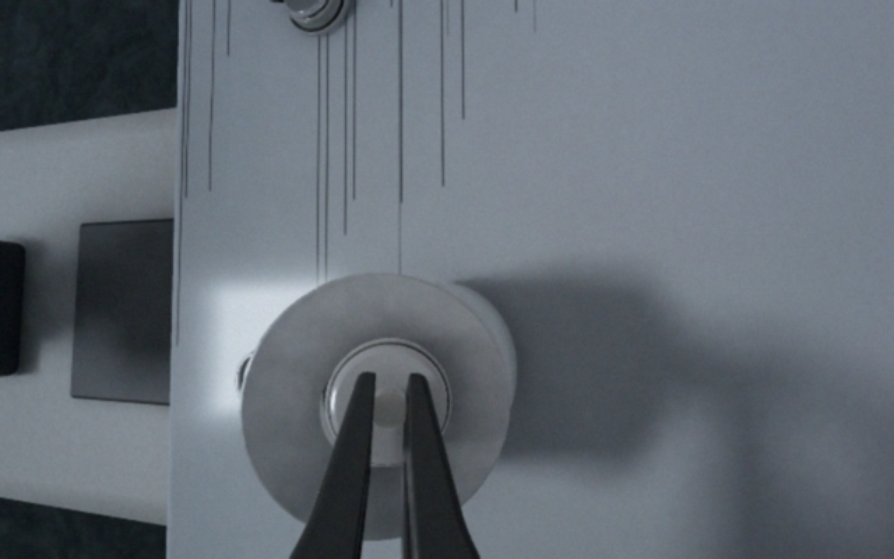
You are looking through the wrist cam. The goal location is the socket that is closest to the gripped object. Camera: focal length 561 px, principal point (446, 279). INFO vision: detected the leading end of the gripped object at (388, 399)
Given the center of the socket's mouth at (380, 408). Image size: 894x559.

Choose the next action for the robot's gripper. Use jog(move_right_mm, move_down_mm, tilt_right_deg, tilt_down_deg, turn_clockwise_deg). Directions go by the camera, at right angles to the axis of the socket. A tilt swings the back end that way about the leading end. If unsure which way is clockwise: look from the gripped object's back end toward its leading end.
jog(-1.8, 4.0, 3, 5, 0)
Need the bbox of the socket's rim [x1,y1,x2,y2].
[319, 349, 438, 466]
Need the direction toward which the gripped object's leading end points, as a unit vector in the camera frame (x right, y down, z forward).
[-0.11, 0.07, 0.99]
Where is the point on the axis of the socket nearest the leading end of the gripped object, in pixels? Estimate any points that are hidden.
(381, 416)
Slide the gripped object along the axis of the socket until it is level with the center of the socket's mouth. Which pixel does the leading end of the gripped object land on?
(387, 392)
